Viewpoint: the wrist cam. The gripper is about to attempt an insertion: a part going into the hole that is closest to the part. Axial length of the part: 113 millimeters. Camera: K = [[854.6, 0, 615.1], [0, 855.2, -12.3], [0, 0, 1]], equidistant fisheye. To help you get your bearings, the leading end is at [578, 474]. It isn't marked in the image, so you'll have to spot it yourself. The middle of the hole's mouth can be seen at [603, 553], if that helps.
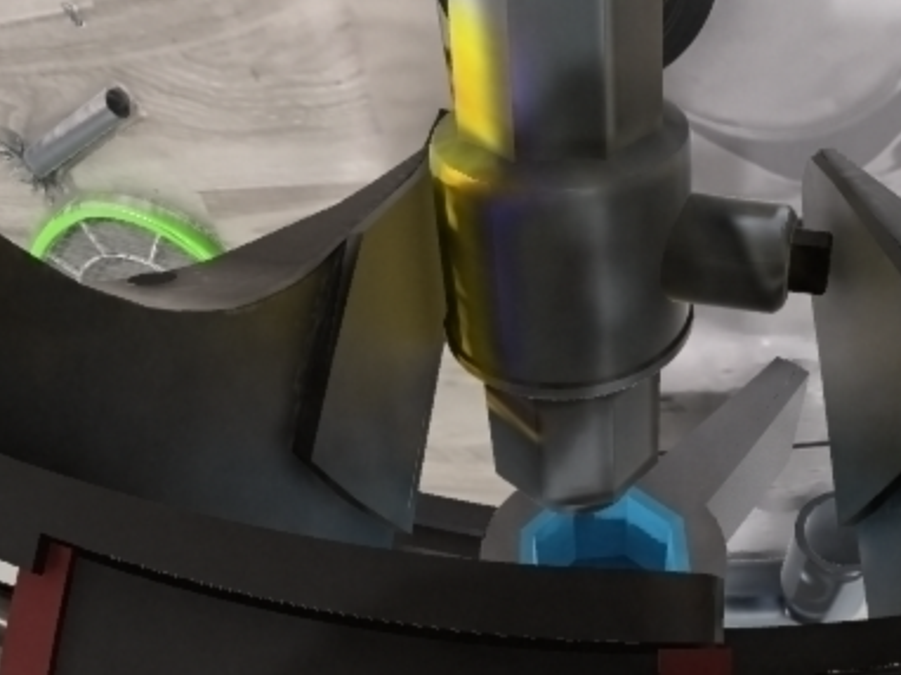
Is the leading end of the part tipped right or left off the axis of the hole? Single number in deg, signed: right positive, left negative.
1
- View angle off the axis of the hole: 30 deg
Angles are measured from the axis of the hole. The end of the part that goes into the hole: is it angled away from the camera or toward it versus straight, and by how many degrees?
Toward the camera, 9°
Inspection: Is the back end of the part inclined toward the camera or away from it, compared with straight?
The back end is inclined 9° away from the camera.
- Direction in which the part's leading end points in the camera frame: [0.01, 0.97, 0.23]
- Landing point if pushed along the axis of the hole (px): [581, 562]
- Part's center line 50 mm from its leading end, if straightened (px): [572, 291]
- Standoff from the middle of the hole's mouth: 0.0363 m
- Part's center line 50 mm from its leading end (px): [567, 263]
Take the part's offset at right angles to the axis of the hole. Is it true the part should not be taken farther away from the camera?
No
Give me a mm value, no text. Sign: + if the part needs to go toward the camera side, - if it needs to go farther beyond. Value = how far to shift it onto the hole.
-2.3
